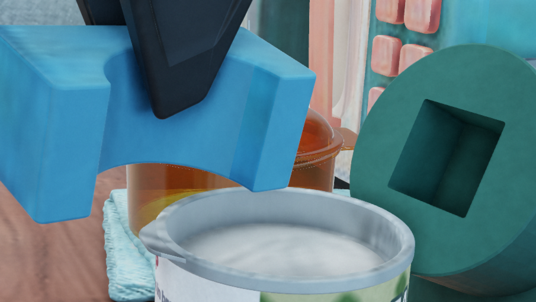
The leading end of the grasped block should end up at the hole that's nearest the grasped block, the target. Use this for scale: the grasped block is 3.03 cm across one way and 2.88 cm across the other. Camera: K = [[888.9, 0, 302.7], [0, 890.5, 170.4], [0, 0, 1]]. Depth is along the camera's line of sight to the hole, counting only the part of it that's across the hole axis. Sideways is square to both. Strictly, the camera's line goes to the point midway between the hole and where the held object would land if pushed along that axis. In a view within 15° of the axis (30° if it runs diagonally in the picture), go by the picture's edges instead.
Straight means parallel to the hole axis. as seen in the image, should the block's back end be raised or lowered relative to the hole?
it should be raised.

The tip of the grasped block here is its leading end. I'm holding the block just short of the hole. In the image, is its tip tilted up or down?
Up

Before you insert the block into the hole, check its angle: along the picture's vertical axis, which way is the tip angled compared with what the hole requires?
Up

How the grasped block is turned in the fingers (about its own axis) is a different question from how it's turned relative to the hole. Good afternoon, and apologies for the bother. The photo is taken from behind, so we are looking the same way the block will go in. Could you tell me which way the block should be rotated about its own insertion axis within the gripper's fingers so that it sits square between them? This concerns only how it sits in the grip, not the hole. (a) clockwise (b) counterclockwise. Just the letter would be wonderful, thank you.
b

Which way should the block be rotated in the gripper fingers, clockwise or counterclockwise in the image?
Counterclockwise

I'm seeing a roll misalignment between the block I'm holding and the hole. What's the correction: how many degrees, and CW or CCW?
12° CCW

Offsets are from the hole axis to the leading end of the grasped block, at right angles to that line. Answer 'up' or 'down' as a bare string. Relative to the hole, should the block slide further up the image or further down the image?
up

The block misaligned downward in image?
Yes

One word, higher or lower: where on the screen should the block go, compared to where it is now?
higher
